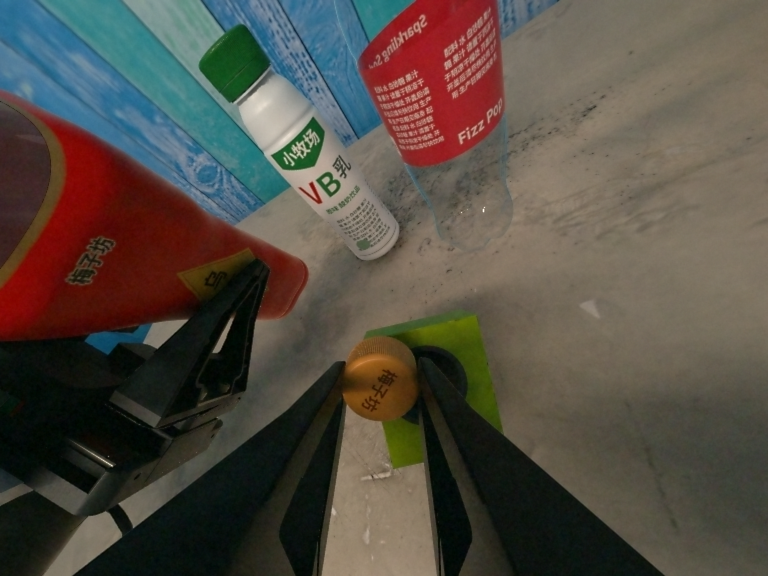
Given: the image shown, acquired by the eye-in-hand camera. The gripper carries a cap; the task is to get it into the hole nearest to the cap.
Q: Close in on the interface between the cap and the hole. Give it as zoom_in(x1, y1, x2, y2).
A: zoom_in(260, 200, 510, 450)
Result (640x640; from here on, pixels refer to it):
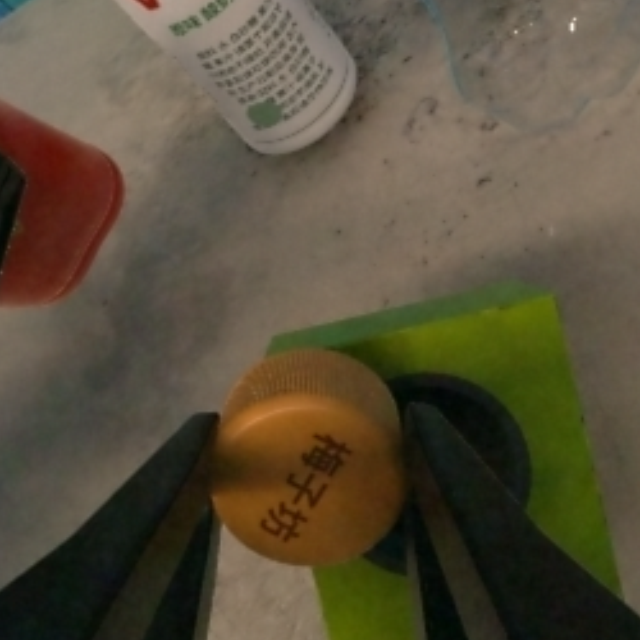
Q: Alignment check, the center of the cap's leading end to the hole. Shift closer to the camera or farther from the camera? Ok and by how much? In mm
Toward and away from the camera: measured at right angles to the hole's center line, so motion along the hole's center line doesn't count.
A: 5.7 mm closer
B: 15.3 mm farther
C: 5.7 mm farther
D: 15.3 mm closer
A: B
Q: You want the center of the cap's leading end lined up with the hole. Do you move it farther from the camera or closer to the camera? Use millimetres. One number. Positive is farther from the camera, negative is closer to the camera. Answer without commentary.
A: +15.3
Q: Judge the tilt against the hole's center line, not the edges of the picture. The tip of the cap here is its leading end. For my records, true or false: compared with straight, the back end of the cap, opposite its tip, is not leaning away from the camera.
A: False
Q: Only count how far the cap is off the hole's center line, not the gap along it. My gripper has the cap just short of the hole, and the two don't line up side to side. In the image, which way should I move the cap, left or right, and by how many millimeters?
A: Right, 18.6 mm
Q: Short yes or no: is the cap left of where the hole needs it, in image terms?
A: Yes
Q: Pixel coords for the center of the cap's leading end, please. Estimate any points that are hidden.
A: (310, 428)
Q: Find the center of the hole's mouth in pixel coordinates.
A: (427, 475)
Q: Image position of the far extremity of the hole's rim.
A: (443, 563)
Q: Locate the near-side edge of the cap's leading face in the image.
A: (291, 348)
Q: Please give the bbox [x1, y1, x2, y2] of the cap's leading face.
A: [221, 347, 399, 503]
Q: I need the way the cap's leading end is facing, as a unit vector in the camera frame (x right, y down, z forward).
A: [0.02, -0.25, 0.97]
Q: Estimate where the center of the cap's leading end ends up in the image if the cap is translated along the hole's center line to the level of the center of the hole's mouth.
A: (311, 413)
